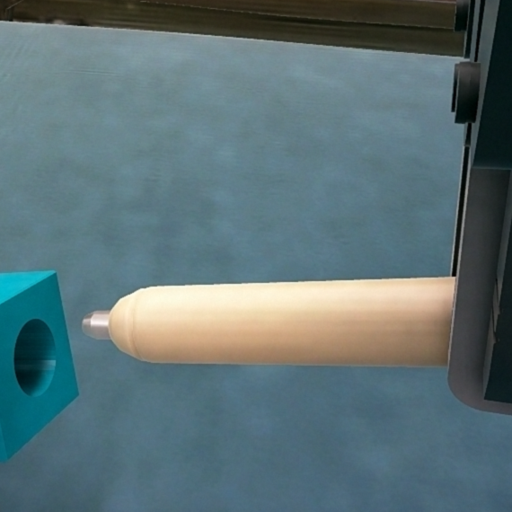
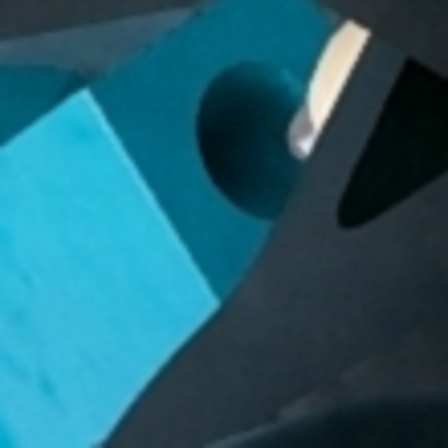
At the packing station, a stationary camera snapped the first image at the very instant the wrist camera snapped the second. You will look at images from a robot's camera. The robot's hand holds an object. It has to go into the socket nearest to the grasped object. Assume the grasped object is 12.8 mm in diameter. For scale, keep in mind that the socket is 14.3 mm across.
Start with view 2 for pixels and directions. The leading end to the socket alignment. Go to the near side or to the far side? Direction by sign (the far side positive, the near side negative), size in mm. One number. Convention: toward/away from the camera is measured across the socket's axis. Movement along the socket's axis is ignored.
6.4
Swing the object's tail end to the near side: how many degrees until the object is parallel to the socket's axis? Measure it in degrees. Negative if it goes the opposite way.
1
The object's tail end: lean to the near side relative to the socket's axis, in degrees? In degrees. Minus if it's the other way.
-1
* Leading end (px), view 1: (85, 325)
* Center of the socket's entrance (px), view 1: (35, 357)
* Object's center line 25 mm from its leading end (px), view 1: (219, 324)
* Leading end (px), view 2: (302, 142)
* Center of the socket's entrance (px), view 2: (265, 139)
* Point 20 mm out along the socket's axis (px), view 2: (395, 60)
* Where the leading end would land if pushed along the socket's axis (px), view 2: (223, 188)
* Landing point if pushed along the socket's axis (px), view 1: (25, 326)
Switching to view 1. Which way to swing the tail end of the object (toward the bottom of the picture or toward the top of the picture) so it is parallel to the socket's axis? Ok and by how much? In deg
1° up
